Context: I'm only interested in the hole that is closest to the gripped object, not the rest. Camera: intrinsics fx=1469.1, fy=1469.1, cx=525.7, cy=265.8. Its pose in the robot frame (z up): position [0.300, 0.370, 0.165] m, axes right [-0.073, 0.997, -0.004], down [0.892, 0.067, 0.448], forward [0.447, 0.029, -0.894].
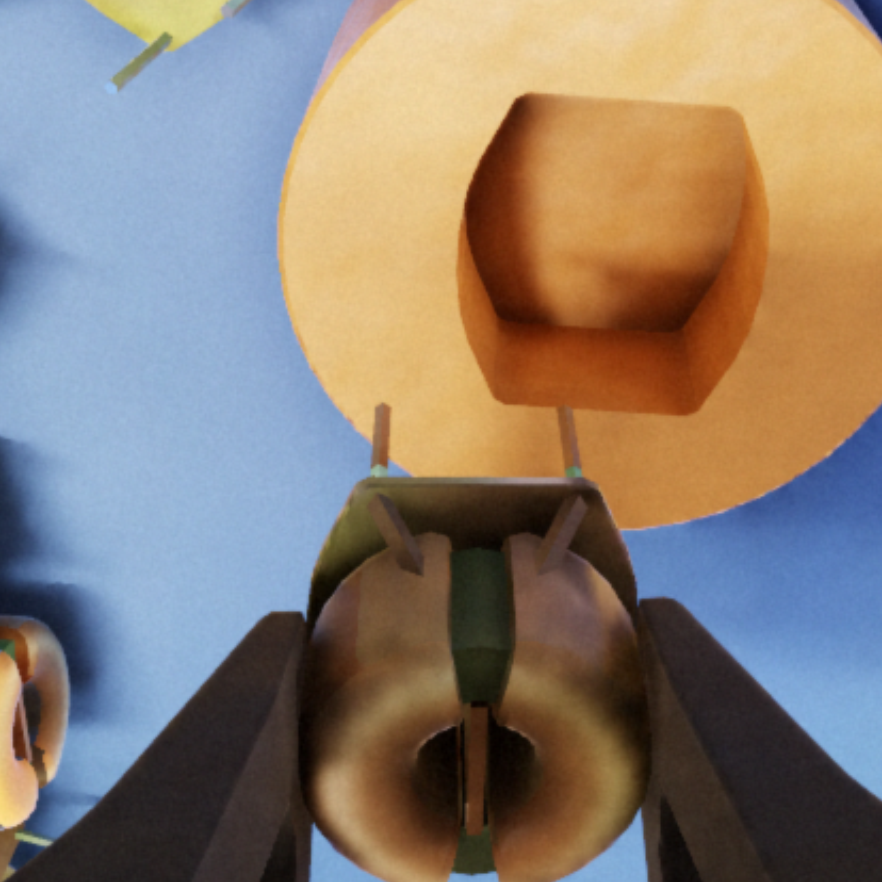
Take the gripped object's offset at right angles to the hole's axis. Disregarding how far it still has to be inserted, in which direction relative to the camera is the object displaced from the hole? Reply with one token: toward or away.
away
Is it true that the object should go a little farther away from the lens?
No
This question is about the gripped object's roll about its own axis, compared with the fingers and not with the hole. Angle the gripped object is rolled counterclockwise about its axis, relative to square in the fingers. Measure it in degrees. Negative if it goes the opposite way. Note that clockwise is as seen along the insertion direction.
-3
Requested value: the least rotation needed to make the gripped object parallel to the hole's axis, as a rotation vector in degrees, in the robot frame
[3, 1, 0]
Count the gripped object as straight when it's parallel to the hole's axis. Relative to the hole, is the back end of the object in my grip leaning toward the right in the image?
Yes
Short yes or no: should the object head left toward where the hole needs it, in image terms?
No
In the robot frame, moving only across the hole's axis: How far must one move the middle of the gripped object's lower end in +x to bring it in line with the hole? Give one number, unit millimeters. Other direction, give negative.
-18
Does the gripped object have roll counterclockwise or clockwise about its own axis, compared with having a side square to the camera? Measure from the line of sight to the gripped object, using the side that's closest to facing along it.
Clockwise
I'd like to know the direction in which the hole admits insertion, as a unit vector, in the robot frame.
[0.00, 0.00, -1.00]
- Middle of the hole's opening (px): [611, 263]
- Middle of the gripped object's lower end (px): [469, 541]
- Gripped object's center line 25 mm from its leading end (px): [476, 745]
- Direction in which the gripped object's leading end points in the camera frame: [-0.05, -0.44, 0.90]
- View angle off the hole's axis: 27 degrees
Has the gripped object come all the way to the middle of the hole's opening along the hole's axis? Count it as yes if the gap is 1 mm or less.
No
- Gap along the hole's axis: 22 mm
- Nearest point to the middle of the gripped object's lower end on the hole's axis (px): [624, 378]
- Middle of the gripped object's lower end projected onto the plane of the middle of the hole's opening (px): [477, 411]
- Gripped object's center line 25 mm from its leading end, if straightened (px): [456, 746]
